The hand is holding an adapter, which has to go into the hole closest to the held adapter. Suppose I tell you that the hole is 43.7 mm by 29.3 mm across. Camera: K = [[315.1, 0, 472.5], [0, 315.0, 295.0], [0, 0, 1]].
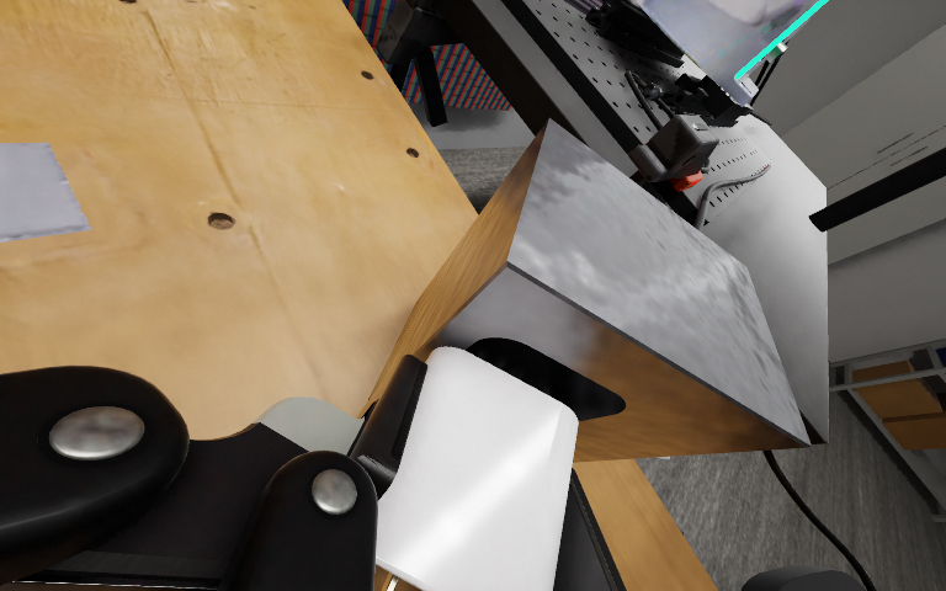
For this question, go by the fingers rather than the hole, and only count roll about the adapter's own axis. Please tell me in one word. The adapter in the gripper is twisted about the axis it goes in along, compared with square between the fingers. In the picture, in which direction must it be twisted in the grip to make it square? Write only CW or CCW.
CW

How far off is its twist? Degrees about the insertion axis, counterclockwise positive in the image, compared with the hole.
+11

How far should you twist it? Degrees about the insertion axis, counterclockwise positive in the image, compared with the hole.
-11

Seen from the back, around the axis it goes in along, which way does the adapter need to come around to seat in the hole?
Clockwise

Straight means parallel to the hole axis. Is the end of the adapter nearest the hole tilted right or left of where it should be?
right

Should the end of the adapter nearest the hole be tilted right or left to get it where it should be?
left

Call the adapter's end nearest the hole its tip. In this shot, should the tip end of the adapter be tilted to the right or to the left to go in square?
It should be tilted to the left.

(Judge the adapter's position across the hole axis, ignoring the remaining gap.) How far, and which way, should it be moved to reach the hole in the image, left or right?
9.9 mm right

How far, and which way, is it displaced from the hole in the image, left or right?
9.9 mm left

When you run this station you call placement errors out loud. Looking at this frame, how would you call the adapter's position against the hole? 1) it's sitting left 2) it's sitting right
1

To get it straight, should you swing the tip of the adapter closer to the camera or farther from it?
closer

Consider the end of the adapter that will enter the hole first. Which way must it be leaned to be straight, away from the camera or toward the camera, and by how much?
Toward the camera, 7°

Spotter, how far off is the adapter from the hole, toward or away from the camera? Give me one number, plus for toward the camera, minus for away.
-4.2 mm
